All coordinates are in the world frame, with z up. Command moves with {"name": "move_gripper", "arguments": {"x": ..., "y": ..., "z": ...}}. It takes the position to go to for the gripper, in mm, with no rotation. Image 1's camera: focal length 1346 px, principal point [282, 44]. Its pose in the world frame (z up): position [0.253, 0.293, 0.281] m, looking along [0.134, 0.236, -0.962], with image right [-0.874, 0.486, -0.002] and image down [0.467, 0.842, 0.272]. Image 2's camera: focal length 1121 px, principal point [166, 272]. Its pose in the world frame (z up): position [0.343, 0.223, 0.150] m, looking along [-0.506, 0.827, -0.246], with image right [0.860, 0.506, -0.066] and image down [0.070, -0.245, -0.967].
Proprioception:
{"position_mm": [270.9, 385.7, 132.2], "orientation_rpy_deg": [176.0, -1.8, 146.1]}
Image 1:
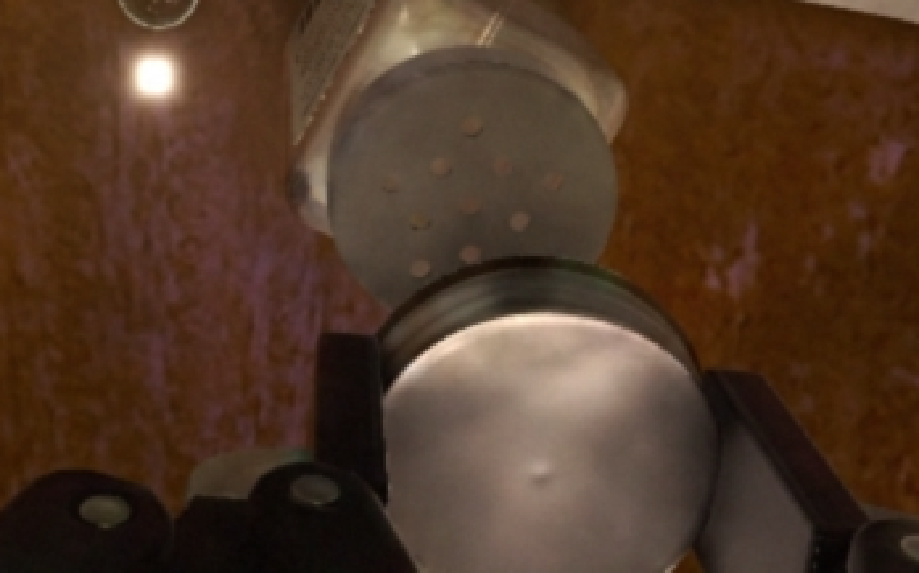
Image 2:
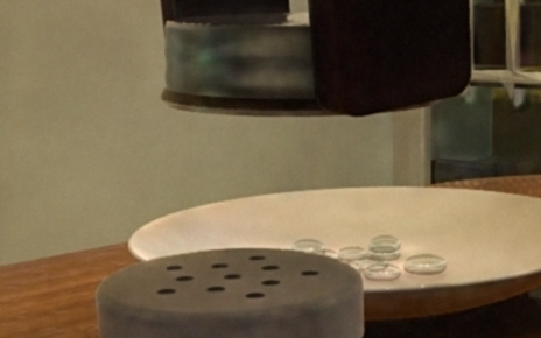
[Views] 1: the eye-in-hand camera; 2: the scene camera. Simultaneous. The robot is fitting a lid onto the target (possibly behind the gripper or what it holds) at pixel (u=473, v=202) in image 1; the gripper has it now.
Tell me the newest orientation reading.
[176.0, -1.8, 146.1]

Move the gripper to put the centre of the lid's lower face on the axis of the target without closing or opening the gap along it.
{"name": "move_gripper", "arguments": {"x": 265.6, "y": 368.3, "z": 132.2}}
